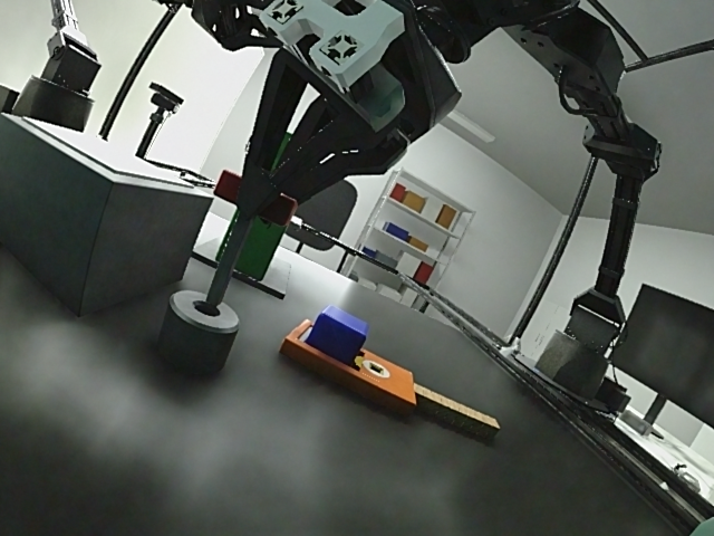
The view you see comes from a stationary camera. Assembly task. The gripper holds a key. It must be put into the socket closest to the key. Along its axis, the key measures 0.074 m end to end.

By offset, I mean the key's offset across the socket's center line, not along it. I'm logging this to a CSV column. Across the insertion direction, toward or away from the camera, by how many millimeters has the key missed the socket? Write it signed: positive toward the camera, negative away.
-7
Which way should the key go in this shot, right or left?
It should go left.
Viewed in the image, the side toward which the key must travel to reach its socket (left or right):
Left
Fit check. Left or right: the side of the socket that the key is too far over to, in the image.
Right
